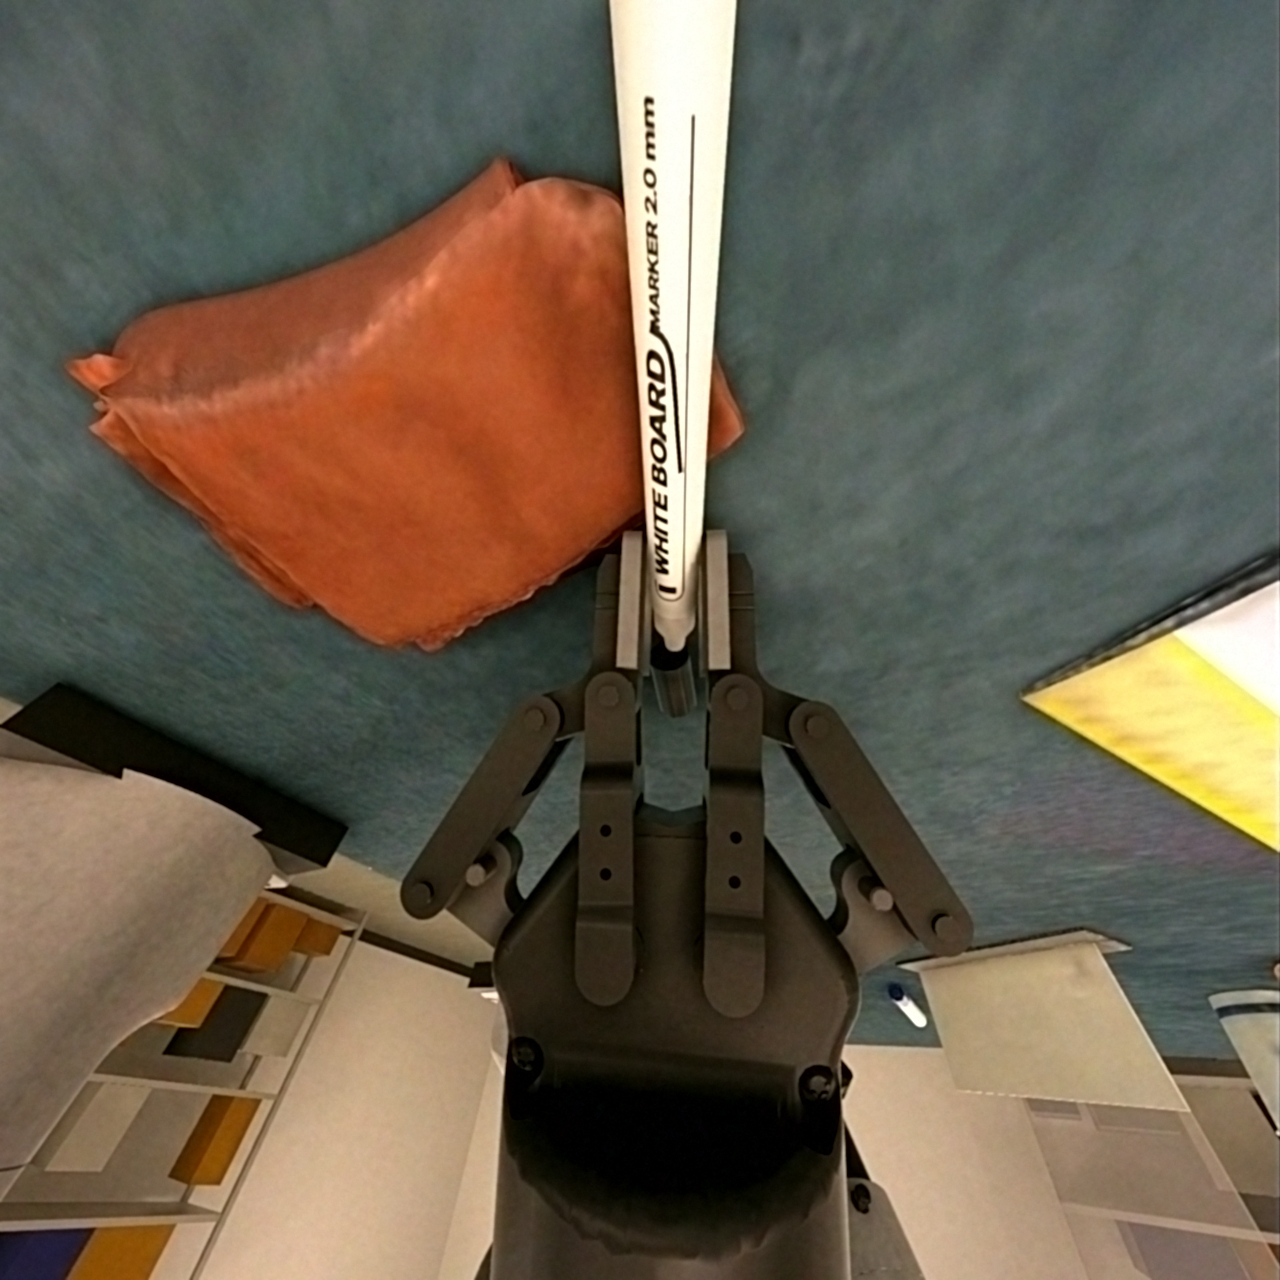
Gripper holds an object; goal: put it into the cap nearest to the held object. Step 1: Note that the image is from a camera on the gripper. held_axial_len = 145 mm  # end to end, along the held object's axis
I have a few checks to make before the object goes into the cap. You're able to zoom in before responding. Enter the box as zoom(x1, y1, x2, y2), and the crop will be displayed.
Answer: zoom(620, 590, 740, 710)
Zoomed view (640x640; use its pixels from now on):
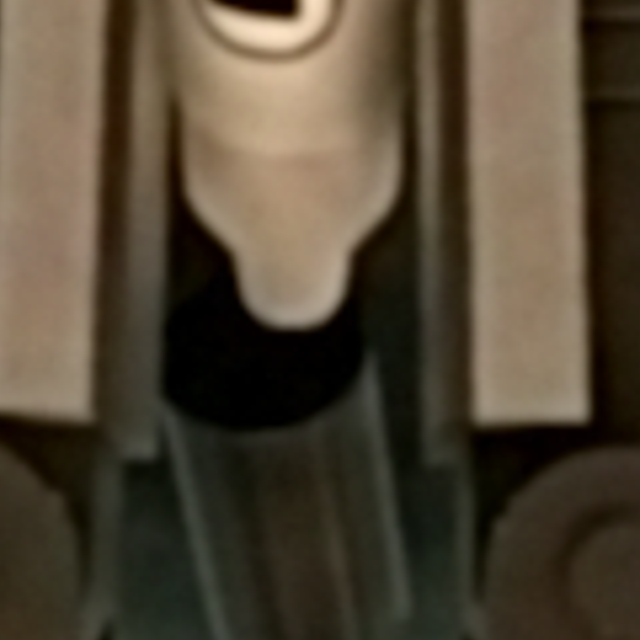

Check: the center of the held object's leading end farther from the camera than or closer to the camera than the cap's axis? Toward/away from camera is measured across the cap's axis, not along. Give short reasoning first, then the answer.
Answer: Leading end at (291, 344), cap at (259, 347)
Gap along the axis ≈ 3.5 mm
Pushed straight in, it lands at (297, 377)
Its miss has a component of 35.8 px closer to the camera
Scale that way ≈ 11.61 px/mm
Offset = 35.8 / 11.61 = 3.1 mm
=> closer

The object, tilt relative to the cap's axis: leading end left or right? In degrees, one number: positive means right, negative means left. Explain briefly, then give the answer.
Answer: Leading end at (291, 344)
30 mm back along its center line: (290, 16)
If it were straight, that would be at (232, 14)
The difference has a component of 56.3 px right
At about 17.8 px/mm, that's 56.3 / 17.8 = 3.2 mm
Its tail end leans asin(3.2 / 30) = 6° that way, so its leading end points left
=> -6

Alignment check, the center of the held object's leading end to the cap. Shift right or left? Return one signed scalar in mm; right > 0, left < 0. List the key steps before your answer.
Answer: Leading end at (291, 344), cap at (259, 347)
Gap along the axis ≈ 3.5 mm
Pushed straight in, it lands at (297, 377)
Its miss has a component of 32.4 px right
Scale that way ≈ 14.9 px/mm
Offset = 32.4 / 14.9 = 2.2 mm
=> -2.2

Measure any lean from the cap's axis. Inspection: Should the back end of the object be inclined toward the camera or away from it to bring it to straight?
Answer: The back end should be inclined 2° away from the camera.

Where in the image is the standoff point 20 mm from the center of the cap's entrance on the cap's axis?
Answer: (220, 146)

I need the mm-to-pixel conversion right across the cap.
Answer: 14.8

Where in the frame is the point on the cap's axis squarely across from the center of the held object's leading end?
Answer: (252, 315)
